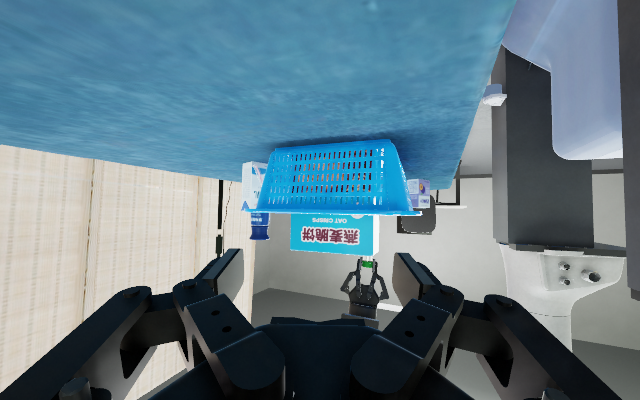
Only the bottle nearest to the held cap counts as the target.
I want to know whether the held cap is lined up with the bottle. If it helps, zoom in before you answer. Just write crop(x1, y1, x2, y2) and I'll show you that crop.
crop(330, 210, 430, 310)
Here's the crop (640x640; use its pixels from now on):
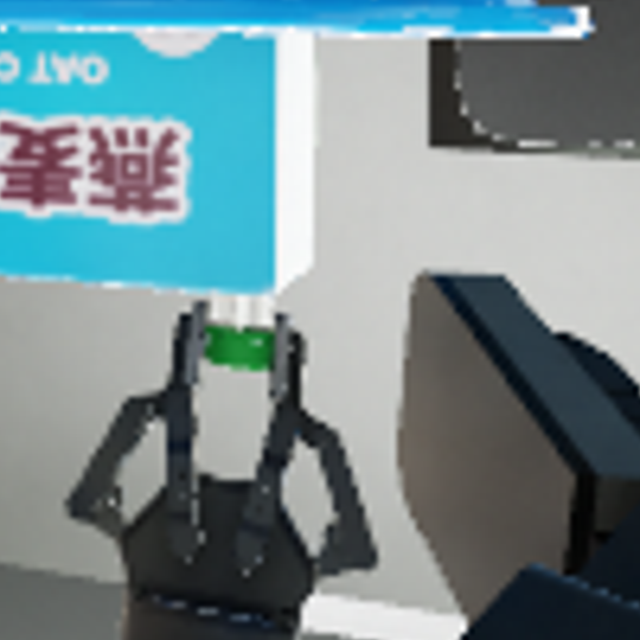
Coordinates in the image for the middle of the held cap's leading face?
(241, 327)
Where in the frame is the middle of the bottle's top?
(241, 323)
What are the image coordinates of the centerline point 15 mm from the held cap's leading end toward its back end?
(238, 361)
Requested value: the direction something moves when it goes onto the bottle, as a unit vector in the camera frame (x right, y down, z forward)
[0.02, -1.00, 0.05]
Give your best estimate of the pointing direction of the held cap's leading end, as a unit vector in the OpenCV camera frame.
[0.11, -0.99, 0.11]
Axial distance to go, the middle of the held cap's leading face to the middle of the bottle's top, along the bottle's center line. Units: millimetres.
Can't tell exactly from this far: probably 0 to 20 mm. A closer look would settle it.
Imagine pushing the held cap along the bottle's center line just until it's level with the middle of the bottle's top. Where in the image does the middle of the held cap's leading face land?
(241, 322)
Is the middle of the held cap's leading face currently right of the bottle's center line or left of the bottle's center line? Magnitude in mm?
Unclear from this view: somewhere between 8.0 mm left and 4.0 mm right. A closer look or another angle would help.
